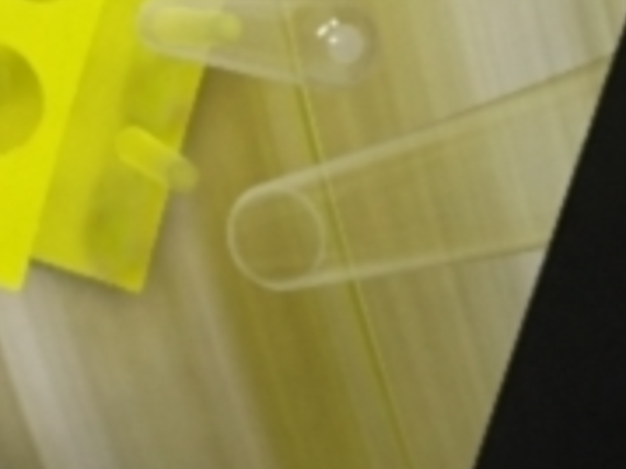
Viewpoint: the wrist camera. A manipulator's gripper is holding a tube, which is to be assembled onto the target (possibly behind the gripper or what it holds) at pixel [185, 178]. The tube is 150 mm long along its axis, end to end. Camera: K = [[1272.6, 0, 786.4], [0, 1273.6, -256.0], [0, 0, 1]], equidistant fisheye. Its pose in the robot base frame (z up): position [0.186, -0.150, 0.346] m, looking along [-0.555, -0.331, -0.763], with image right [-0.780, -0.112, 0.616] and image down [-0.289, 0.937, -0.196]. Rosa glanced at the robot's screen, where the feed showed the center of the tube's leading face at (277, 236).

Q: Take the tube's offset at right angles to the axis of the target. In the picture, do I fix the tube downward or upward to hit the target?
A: Fix it downward in the picture.
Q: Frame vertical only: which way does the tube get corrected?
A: Toward the bottom
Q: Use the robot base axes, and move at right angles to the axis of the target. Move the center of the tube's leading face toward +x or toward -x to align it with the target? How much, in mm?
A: -x, 4.5 mm
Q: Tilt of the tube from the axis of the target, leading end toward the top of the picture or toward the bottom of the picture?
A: down
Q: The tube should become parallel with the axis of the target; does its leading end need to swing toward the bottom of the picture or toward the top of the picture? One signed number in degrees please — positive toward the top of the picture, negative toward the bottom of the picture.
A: 13.5
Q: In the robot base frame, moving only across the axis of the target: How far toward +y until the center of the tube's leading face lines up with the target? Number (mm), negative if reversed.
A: 0.9
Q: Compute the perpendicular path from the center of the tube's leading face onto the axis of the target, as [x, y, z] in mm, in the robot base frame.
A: [-4.5, 0.9, 0.0]
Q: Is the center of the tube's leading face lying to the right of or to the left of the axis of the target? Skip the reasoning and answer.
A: left
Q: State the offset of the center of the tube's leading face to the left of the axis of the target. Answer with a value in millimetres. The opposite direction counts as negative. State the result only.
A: 4.4
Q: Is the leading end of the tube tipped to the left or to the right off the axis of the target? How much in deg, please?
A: left, 5.5°
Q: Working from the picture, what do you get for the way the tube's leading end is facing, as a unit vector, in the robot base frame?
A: [0.06, 0.24, -0.97]
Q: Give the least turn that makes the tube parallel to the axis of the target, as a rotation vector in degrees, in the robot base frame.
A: [-14, 4, 0]
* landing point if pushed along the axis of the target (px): (164, 169)
